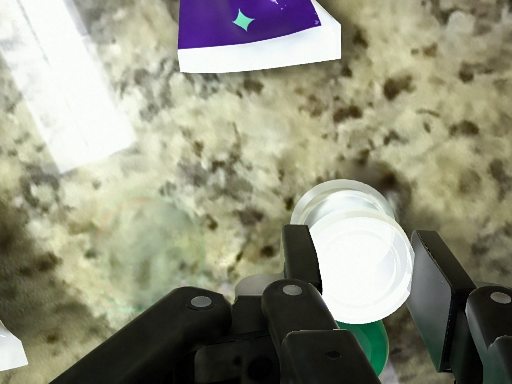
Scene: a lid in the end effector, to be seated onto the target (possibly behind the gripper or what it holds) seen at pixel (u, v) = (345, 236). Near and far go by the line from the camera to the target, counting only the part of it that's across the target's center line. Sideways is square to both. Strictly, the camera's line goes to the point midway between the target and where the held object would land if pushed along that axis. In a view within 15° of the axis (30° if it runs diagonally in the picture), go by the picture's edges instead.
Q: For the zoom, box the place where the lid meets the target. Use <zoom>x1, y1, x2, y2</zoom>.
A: <zoom>250, 130, 470, 350</zoom>
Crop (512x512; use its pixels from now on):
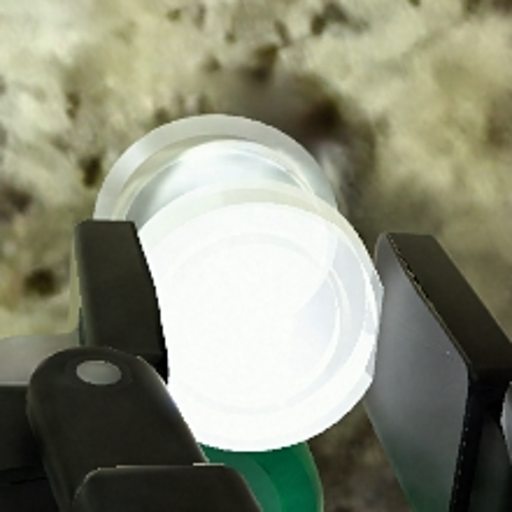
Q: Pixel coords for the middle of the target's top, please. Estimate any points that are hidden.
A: (221, 246)
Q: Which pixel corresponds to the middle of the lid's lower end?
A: (243, 305)
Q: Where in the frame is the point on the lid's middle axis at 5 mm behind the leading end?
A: (250, 321)
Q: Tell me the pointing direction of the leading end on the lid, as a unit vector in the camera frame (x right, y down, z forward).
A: [0.01, -0.28, 0.96]
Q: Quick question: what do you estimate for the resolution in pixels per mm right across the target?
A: 7.9
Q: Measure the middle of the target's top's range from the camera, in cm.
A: 18.4 cm
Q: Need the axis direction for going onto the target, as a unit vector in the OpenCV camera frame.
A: [0.04, -0.22, 0.98]
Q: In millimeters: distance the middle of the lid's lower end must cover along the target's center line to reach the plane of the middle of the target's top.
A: 11.0 mm
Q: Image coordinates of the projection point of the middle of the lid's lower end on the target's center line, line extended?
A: (231, 273)
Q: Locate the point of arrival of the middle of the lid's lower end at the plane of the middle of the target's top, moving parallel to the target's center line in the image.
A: (233, 277)
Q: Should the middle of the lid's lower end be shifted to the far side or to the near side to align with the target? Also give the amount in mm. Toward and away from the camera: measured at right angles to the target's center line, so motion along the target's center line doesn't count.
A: 4.4 mm to the near side
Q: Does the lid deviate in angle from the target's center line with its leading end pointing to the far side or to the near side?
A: near side
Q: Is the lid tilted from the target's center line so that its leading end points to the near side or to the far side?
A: near side
